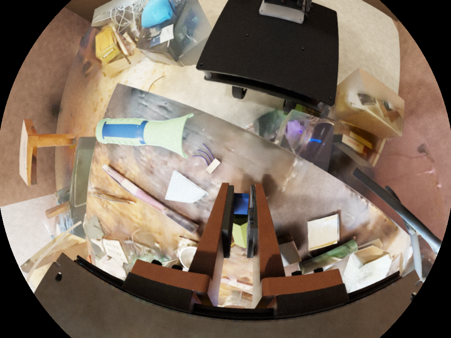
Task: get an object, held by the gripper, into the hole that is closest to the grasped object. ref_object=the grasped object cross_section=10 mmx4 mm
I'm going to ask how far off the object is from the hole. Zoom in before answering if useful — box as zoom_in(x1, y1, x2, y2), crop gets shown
zoom_in(210, 150, 310, 250)
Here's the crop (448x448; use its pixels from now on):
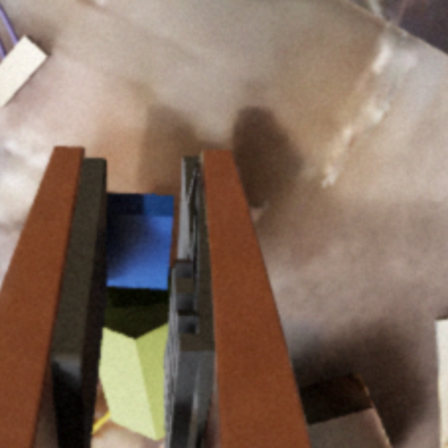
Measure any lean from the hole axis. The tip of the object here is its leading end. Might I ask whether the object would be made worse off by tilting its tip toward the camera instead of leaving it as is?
No
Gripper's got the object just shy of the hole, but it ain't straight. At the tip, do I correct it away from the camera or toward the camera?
Toward
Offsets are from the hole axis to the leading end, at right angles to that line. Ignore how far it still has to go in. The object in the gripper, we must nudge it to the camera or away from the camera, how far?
Away from the camera, 2.0 mm.
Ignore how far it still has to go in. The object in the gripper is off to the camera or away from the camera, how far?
To the camera, 2.0 mm.
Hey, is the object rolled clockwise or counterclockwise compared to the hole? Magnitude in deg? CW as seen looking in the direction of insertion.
2 degrees clockwise
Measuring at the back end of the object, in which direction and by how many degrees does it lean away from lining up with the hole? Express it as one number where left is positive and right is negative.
-7°
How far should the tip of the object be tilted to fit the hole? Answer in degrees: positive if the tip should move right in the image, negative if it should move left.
+7°
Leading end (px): [135, 277]
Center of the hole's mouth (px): [137, 296]
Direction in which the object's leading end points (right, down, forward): [0.06, 0.77, 0.64]
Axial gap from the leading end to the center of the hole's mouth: 6.2 mm
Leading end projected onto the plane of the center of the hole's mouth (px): [141, 304]
